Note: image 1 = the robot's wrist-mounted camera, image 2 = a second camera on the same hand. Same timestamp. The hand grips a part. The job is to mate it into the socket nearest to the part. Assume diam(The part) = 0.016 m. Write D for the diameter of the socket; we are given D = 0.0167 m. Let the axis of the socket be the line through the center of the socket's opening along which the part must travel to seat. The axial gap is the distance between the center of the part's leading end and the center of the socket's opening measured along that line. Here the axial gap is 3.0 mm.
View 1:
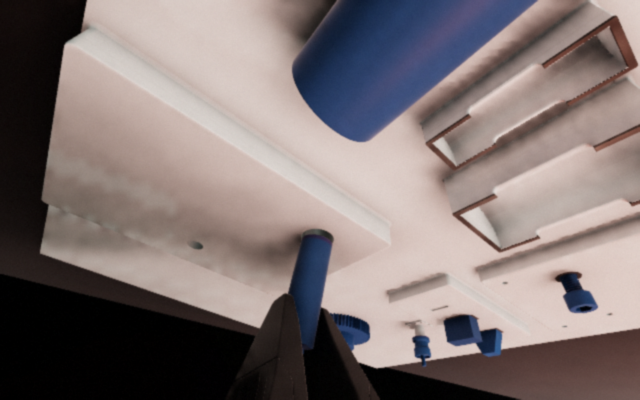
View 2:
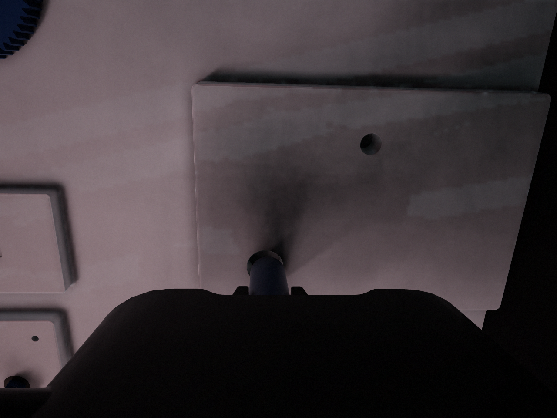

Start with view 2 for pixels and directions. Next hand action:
Tilt the part's rear end 10 degrees away from the camera, pivoting on its leading end. Shift the part 1.0 mm left and 1.6 mm toward the camera. Then slide it straight in.
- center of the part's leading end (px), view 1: (317, 241)
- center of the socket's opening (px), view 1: (317, 238)
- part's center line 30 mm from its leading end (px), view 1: (304, 300)
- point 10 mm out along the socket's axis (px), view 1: (315, 255)
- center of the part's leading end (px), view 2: (267, 272)
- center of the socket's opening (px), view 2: (265, 266)
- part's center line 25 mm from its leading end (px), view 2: (269, 293)
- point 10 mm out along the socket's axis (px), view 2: (265, 277)
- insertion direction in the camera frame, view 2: [-0.05, -0.34, 0.94]
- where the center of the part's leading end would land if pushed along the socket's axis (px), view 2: (267, 269)
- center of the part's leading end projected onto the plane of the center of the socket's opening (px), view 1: (317, 236)

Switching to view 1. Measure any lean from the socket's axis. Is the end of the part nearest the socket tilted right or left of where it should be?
right

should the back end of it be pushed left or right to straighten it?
right
